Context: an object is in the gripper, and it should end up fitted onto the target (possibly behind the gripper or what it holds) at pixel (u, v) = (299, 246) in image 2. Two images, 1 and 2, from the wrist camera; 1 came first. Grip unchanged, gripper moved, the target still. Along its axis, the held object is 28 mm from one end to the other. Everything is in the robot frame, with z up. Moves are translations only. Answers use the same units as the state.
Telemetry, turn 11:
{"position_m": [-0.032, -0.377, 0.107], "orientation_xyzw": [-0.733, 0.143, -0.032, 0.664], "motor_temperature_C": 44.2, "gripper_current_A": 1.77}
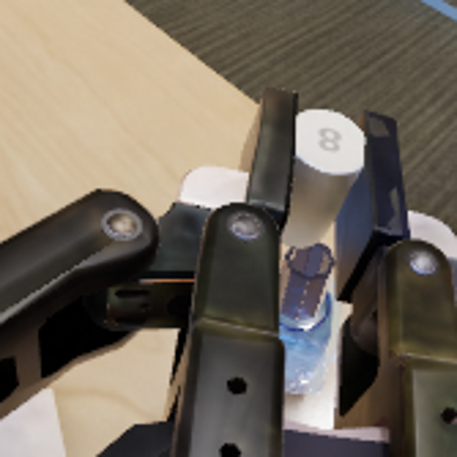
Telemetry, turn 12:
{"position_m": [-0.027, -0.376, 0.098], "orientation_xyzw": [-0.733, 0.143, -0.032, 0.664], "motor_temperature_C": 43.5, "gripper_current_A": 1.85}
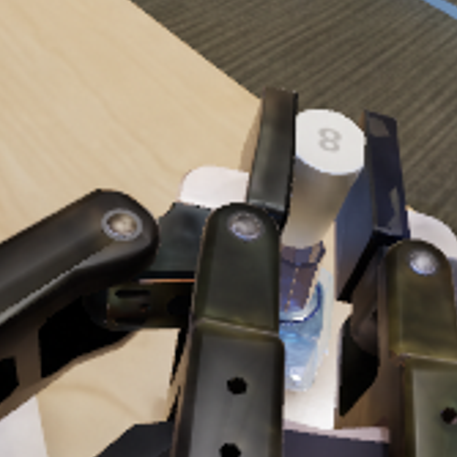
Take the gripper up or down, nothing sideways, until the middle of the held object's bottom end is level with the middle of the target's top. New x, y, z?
[-0.027, -0.376, 0.082]
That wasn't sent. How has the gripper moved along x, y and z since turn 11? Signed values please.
[0.005, 0.001, -0.009]
